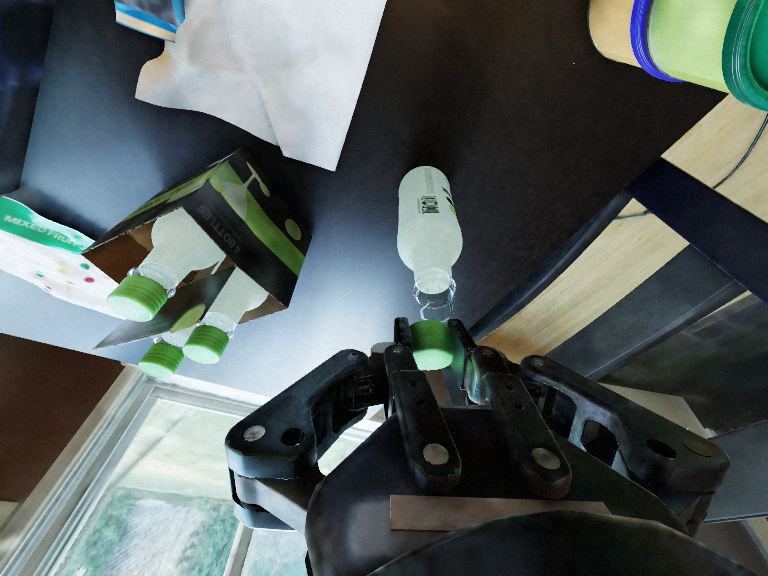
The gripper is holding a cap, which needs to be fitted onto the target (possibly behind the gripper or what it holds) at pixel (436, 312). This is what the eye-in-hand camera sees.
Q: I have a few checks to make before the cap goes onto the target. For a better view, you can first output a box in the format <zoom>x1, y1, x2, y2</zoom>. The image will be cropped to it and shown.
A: <zoom>370, 260, 480, 370</zoom>
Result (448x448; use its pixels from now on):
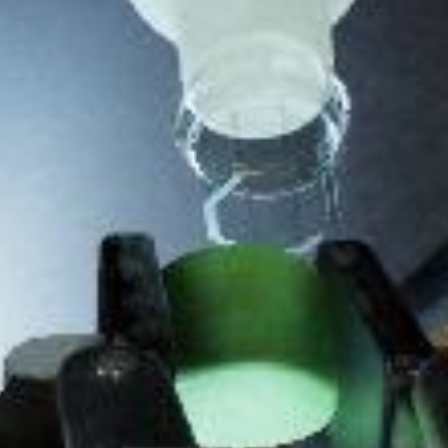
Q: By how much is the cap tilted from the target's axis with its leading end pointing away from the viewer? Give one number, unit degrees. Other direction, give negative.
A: -6
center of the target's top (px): (272,214)
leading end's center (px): (234,292)
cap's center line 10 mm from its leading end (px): (240,357)
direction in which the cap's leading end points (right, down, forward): [0.02, -0.77, 0.64]
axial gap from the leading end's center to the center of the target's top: 13.9 mm
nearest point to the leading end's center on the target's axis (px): (280,290)
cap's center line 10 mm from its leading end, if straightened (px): (239,353)
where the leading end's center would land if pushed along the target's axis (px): (229,216)
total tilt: 6°
